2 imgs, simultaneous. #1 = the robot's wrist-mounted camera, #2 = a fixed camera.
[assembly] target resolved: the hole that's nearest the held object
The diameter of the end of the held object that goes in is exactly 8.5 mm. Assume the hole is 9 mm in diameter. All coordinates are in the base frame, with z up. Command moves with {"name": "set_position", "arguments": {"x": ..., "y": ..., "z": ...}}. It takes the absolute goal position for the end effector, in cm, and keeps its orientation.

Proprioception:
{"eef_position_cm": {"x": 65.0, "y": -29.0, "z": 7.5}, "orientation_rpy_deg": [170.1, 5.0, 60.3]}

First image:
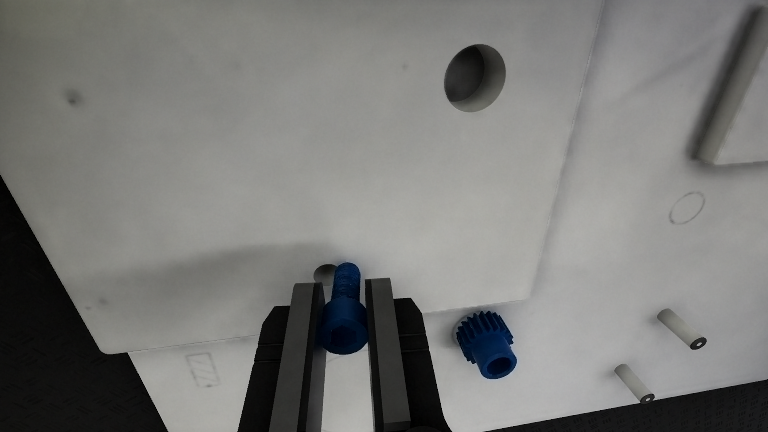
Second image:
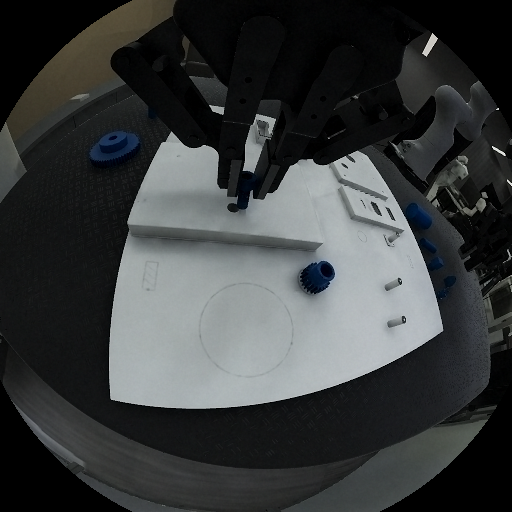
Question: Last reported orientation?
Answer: [170.1, 5.0, 60.3]

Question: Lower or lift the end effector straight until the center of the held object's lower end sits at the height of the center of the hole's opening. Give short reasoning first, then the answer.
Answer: Now at {"x": 65.0, "y": -29.0, "z": 7.5}
Move by {"x": 0.0, "y": 0.0, "z": -0.1}
x: 65.0 + 0.0 = 65.0
y: -29.0 + 0.0 = -29.0
z: 7.5 - 0.1 = 7.4
Answer: {"name": "set_position", "arguments": {"x": 65.0, "y": -29.0, "z": 7.4}}
